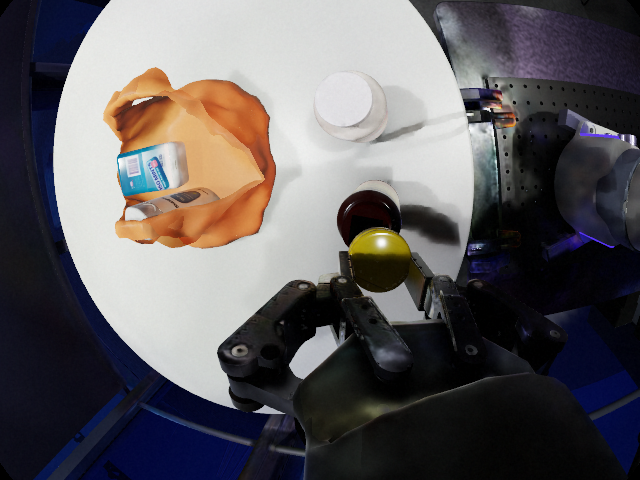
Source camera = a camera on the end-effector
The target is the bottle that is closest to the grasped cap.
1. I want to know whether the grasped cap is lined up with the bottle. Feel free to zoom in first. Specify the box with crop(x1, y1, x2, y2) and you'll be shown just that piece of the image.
crop(310, 190, 450, 330)
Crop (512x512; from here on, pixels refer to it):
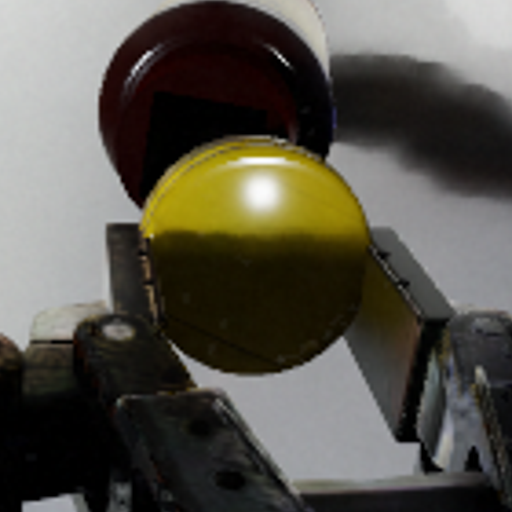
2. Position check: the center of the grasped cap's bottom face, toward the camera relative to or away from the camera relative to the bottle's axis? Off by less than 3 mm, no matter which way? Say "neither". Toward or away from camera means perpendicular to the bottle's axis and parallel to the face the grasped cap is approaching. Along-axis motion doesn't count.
away
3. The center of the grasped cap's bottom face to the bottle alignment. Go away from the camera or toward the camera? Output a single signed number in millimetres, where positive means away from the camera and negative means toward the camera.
-12.0
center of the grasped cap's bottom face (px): (247, 245)
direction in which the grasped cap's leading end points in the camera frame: [0.07, -0.17, 0.98]
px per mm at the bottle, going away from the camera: 5.2
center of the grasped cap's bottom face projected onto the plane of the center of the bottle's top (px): (249, 230)
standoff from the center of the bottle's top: 7.5 mm
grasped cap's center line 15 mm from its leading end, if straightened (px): (241, 279)
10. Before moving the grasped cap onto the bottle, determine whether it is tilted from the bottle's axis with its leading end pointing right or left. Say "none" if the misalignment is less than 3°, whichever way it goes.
left
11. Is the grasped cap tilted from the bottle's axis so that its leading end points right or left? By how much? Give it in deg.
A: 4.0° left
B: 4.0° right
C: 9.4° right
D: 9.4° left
D
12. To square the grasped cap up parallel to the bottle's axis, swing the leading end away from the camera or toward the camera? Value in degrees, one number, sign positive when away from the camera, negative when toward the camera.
-11.4
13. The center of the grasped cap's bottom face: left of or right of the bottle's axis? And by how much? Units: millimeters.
right, 12.1 mm
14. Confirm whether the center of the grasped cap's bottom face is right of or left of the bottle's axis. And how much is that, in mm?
right, 12.1 mm
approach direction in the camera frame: [0.26, -0.32, 0.91]
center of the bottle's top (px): (201, 154)
